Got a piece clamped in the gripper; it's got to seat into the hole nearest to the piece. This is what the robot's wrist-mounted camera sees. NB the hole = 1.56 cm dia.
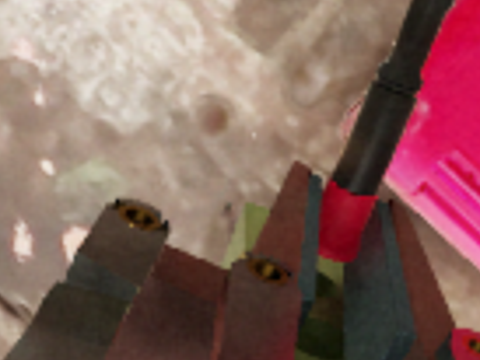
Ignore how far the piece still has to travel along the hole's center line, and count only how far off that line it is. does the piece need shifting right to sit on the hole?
no
